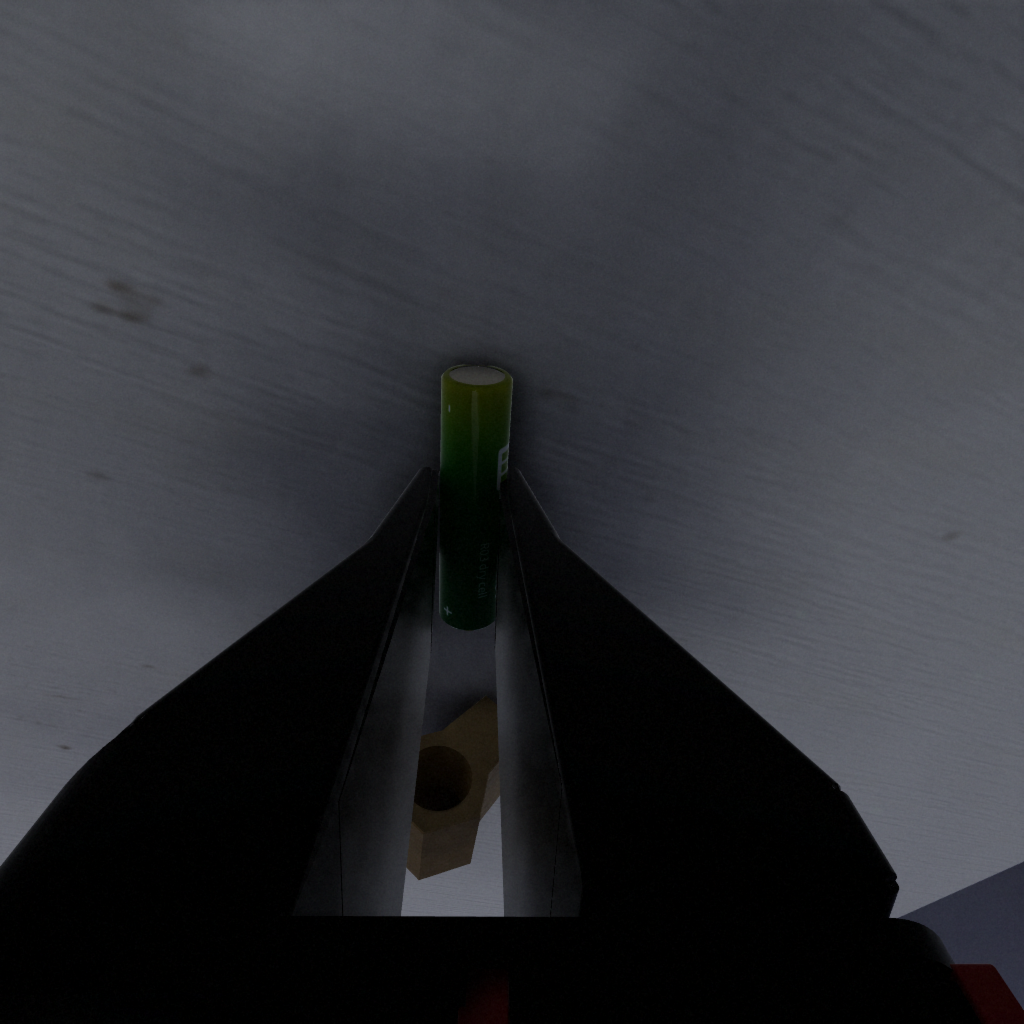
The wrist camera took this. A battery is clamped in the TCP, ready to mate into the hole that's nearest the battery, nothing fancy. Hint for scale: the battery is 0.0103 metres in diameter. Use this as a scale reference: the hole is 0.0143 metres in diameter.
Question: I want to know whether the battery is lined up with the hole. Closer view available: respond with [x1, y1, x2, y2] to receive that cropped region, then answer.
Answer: [280, 330, 750, 800]
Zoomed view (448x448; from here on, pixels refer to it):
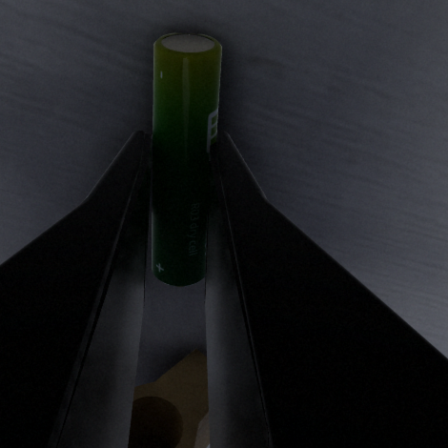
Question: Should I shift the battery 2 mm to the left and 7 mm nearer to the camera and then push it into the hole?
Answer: No. Tilt the battery's rear end 4° to the right and 13° nearer to the camera, pivoting on its leading end. Then make that move, and guide it straight in.
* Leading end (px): (179, 275)
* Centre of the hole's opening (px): (150, 426)
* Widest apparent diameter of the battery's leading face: 54 px
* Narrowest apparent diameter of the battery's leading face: 34 px
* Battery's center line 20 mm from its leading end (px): (183, 181)
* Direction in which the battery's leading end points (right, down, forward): [-0.06, 0.86, 0.51]
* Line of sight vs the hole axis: 27°
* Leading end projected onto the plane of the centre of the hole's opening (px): (163, 399)
